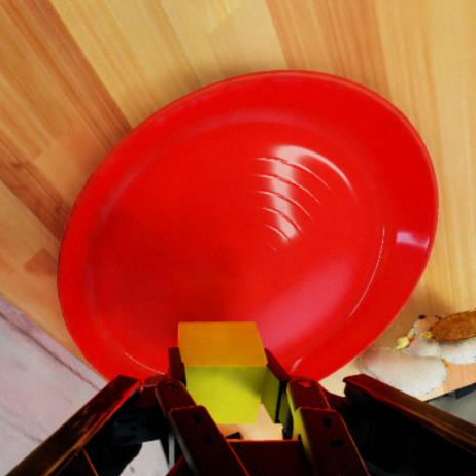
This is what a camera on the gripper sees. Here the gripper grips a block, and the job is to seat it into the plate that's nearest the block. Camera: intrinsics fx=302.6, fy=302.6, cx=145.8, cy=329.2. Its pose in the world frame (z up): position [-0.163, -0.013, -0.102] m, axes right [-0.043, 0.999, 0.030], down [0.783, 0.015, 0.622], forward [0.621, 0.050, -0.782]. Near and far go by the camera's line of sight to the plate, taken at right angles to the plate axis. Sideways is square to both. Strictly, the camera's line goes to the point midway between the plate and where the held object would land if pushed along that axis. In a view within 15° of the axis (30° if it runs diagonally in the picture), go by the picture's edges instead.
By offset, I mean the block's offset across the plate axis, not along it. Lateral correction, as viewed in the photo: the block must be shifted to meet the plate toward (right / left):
Right
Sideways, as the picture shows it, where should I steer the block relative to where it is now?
Further right
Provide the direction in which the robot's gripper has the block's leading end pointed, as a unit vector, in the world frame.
[0.13, 0.05, -0.99]
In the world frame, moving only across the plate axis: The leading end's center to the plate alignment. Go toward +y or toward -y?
+y
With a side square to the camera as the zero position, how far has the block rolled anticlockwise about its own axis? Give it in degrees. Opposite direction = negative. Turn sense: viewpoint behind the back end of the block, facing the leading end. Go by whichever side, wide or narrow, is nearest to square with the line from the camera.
-19
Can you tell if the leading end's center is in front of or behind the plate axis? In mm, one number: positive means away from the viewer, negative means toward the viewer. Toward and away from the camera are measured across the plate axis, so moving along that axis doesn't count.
22
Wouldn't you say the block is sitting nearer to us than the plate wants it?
No
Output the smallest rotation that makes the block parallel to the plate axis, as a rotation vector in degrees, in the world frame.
[-3, 8, 0]
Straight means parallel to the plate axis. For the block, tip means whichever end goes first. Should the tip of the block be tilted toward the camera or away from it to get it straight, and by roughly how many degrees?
Toward the camera, 8°
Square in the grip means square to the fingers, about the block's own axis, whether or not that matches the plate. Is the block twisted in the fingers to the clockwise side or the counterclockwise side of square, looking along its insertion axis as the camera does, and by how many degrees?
the clockwise side, 2 degrees
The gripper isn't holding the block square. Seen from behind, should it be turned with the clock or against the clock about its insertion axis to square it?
It should be turned against the clock.
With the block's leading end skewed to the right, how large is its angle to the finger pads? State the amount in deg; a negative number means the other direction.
-2
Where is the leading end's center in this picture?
(213, 352)
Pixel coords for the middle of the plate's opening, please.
(237, 302)
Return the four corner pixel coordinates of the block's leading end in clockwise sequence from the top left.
(178, 322), (255, 321), (244, 379), (176, 379)
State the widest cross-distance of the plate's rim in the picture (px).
393 px
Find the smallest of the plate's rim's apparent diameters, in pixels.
304 px
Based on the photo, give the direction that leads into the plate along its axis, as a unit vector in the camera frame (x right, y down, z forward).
[-0.03, -0.62, 0.78]
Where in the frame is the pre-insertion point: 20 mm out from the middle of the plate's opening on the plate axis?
(248, 326)
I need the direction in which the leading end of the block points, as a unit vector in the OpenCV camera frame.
[0.02, -0.51, 0.86]
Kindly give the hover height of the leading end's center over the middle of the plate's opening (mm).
7 mm
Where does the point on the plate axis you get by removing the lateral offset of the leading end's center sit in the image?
(240, 310)
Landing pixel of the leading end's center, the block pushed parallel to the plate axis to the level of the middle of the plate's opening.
(211, 344)
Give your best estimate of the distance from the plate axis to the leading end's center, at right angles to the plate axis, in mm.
30 mm
